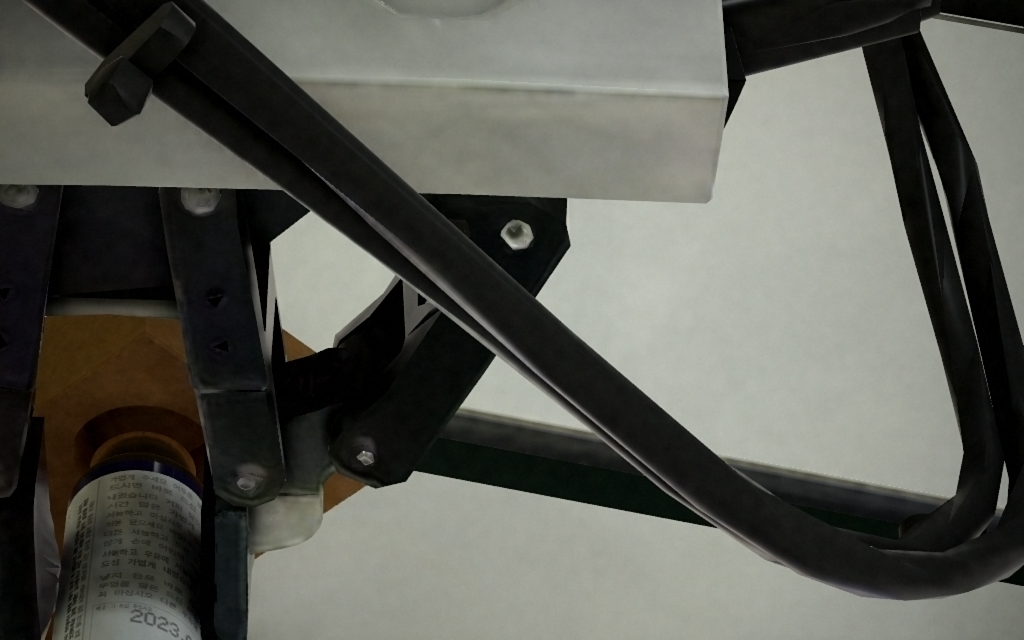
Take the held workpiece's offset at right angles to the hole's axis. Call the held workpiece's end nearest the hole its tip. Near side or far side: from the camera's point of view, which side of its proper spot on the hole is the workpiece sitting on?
Near side

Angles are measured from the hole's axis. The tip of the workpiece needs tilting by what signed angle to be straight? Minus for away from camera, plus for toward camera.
+8°

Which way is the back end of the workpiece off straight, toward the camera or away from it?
Toward the camera, by 8°.
